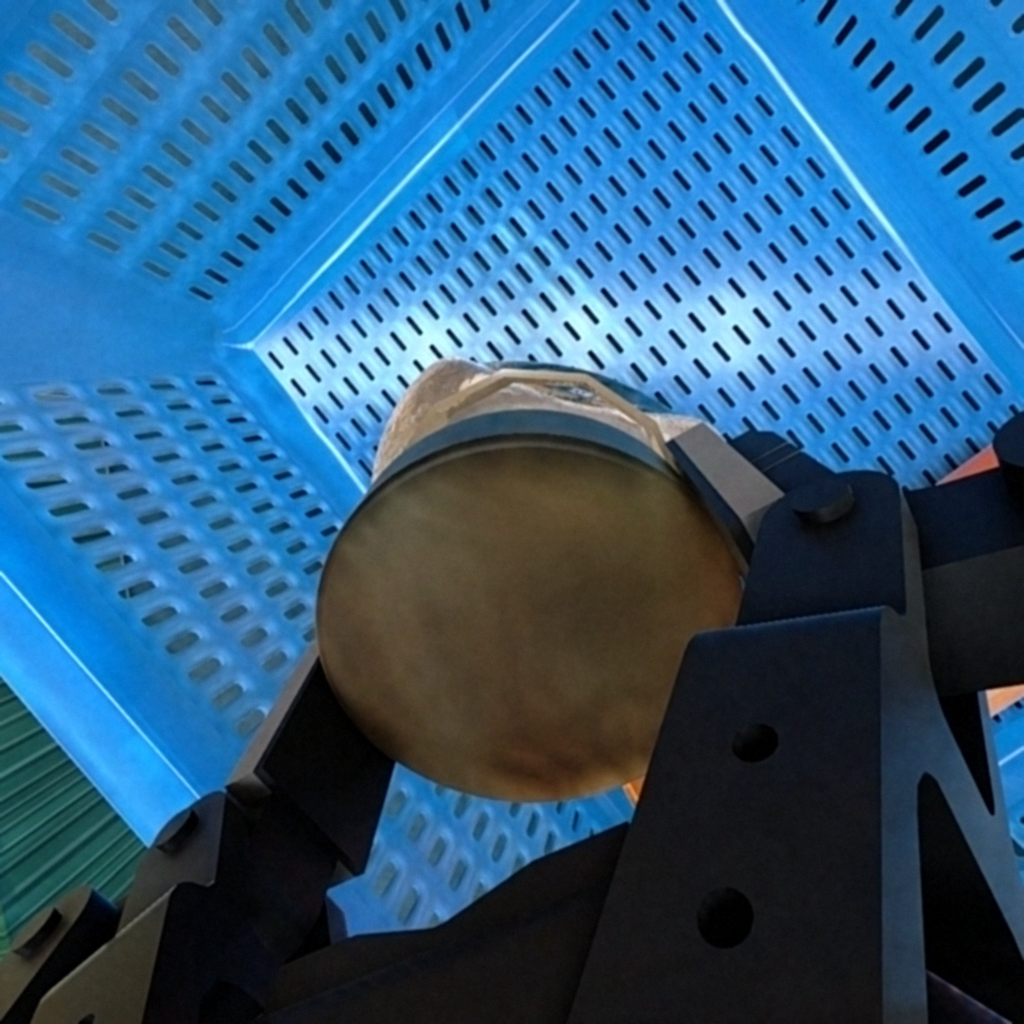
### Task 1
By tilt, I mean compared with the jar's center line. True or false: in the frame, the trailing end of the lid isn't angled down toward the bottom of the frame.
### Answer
False
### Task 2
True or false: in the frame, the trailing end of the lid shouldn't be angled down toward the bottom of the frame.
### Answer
True
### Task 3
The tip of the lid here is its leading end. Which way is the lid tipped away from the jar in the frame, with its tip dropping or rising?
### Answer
rising
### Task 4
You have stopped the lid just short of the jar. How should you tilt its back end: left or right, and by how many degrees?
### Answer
Left, 6°
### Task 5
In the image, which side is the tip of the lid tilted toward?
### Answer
Left
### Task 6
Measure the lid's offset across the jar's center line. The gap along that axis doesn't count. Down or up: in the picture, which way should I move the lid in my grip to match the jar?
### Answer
up
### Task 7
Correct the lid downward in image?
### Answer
No
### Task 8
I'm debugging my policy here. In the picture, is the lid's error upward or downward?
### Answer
Downward
